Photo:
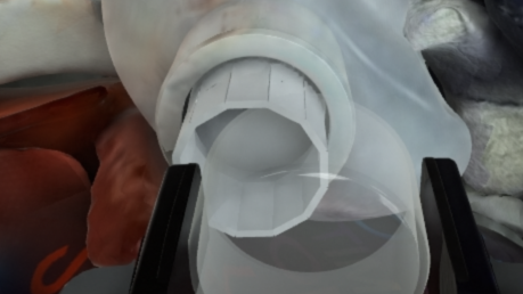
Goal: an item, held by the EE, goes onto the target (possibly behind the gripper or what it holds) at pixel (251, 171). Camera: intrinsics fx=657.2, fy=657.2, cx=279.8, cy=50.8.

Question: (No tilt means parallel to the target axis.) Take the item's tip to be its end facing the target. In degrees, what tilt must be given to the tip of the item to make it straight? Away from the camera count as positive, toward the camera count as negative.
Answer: +2°
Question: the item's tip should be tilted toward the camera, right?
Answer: no
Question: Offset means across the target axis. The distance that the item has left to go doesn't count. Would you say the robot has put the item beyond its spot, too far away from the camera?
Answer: No
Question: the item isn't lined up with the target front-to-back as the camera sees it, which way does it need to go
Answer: back, away from the camera
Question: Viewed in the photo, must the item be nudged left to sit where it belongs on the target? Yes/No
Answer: Yes
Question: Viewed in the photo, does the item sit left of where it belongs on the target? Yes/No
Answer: No
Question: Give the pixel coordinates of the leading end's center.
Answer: (308, 189)
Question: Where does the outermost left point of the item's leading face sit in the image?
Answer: (201, 184)
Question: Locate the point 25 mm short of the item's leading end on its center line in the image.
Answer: (308, 269)
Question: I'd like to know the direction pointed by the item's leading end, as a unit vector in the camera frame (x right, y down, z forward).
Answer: [0.04, -0.38, 0.93]
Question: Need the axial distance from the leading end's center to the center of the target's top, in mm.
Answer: 22.4 mm
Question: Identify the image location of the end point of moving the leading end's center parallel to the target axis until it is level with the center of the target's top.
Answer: (305, 140)
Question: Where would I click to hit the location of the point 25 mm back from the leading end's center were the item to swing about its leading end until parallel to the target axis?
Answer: (312, 264)
